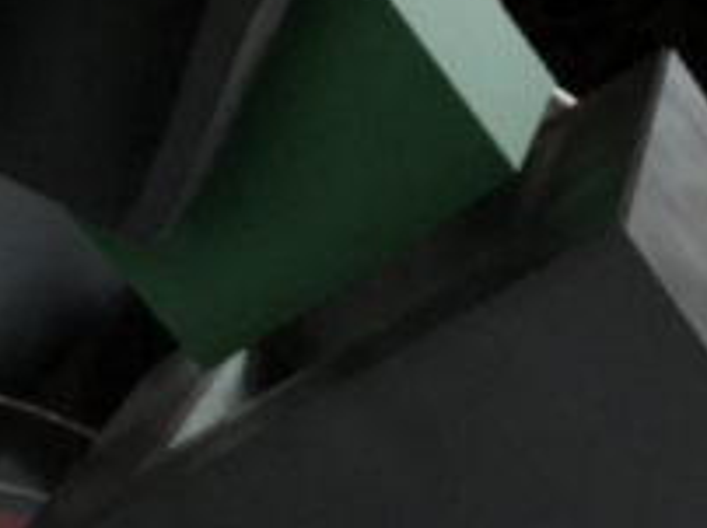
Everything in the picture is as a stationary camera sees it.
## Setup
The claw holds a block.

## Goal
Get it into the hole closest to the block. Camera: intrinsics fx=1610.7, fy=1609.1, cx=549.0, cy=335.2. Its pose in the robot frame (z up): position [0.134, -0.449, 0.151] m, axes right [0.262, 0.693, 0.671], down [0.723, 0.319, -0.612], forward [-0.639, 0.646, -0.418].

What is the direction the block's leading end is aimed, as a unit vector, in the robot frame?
[0.52, 0.83, -0.20]

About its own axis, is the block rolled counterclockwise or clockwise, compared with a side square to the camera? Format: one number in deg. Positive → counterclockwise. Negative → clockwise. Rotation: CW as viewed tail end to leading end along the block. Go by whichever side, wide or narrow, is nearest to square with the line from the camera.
-23

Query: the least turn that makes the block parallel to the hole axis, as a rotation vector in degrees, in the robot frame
[-1, 1, 0]

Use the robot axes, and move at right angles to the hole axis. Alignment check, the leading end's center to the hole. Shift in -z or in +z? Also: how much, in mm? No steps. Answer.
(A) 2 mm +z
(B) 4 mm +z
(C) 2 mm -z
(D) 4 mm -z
D

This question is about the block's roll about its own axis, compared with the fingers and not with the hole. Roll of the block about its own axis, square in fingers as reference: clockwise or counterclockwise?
counterclockwise

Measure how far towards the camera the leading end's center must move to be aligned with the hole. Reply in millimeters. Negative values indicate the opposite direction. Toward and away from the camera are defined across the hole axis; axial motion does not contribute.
3

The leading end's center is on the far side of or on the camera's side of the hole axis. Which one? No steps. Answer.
far side

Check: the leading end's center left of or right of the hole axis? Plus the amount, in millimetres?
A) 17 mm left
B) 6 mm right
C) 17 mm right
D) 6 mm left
B

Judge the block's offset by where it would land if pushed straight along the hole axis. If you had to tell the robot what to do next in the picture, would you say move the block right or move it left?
I'd say move it left.
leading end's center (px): (387, 224)
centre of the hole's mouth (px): (358, 294)
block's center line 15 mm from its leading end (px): (289, 97)
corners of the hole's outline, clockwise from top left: (254, 322), (540, 146), (492, 257), (164, 452)
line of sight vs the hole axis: 78°
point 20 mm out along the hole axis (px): (227, 122)
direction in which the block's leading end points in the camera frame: [0.58, 0.76, 0.29]
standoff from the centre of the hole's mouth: 3 mm
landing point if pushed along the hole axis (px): (407, 250)
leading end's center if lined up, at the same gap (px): (338, 267)
